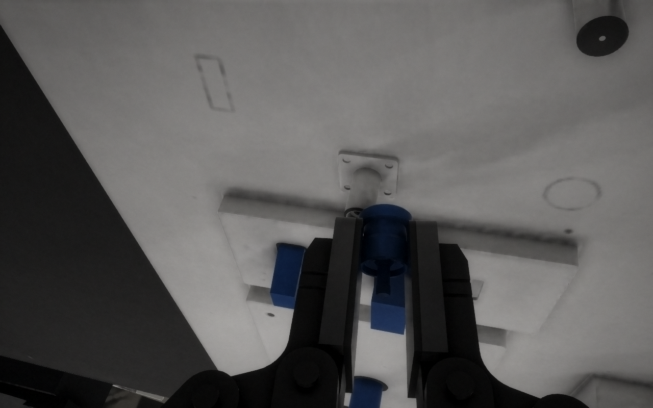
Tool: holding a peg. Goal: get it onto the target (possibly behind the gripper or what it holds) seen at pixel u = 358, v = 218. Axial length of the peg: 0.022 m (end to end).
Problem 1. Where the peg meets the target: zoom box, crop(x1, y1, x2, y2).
crop(300, 150, 480, 330)
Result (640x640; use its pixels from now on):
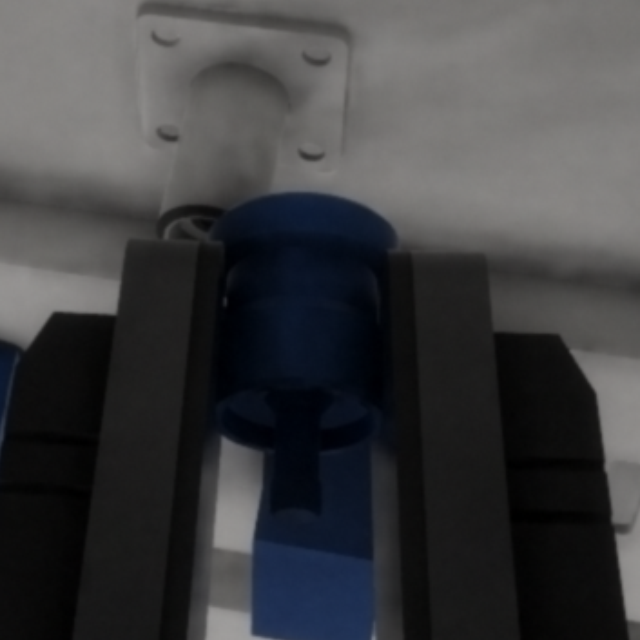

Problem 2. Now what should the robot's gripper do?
Swing the peg's tail end 8.1° to the left and 5.6° toward the viewer, pivoting on its leading end. Move the peg 7.1 mm to the left and 6.3 mm away from the viewer. Then guide it straight on.
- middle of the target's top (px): [206, 243]
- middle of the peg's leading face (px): [302, 237]
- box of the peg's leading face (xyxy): [207, 188, 399, 282]
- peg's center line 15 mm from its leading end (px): [298, 421]
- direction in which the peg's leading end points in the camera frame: [0.08, -0.86, 0.51]
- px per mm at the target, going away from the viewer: 7.3
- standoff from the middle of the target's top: 2.1 mm
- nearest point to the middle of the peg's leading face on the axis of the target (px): [201, 264]
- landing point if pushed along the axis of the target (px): [307, 215]
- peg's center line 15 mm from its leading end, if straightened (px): [270, 407]
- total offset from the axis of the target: 9.5 mm
